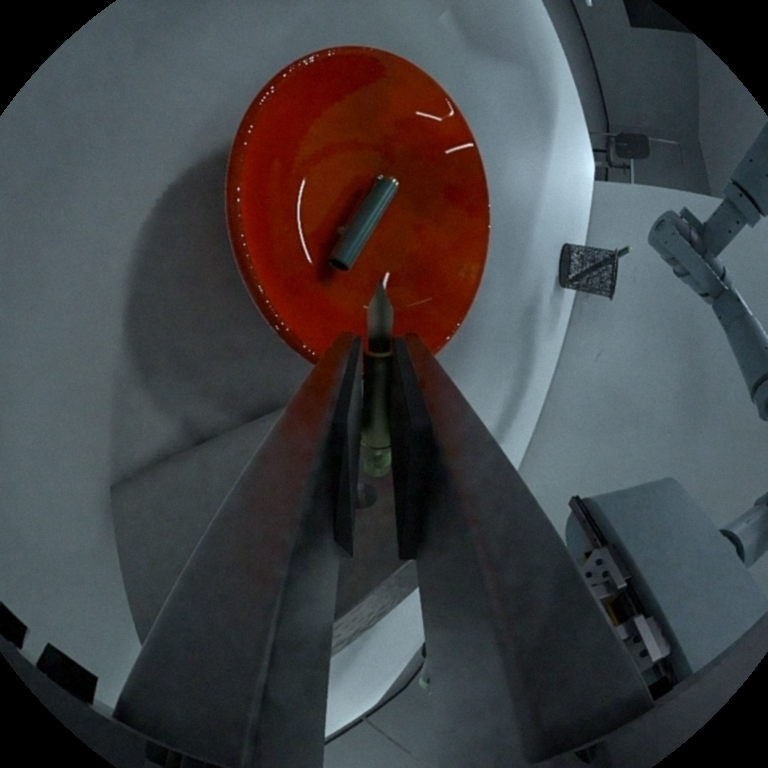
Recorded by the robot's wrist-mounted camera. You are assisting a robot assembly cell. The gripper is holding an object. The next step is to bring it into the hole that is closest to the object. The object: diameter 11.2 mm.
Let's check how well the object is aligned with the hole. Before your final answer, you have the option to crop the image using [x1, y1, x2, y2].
[270, 330, 470, 530]
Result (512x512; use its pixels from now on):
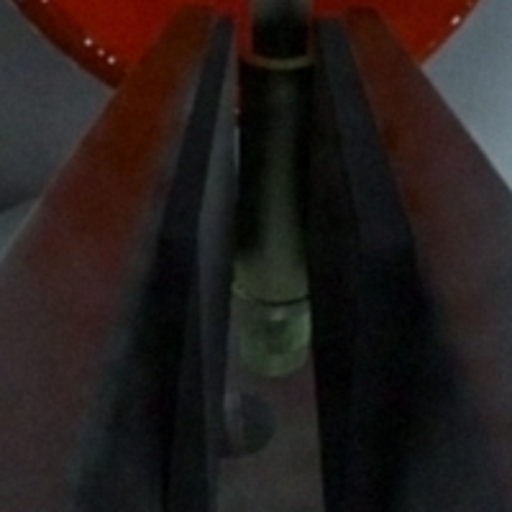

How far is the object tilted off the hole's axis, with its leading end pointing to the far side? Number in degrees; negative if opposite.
0

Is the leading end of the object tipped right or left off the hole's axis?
Left

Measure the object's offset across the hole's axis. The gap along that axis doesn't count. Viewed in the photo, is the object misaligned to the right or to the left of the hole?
Right

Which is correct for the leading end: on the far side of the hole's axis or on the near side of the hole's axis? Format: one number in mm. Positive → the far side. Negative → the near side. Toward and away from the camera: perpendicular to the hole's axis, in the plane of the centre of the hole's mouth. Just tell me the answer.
4

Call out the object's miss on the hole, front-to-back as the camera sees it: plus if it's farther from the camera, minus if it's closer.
+4 mm

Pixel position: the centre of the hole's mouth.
[231, 424]

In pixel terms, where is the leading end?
[273, 356]

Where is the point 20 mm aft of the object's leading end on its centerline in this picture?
[276, 225]

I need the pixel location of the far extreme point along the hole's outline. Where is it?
[229, 393]

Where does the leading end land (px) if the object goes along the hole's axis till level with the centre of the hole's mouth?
[277, 398]
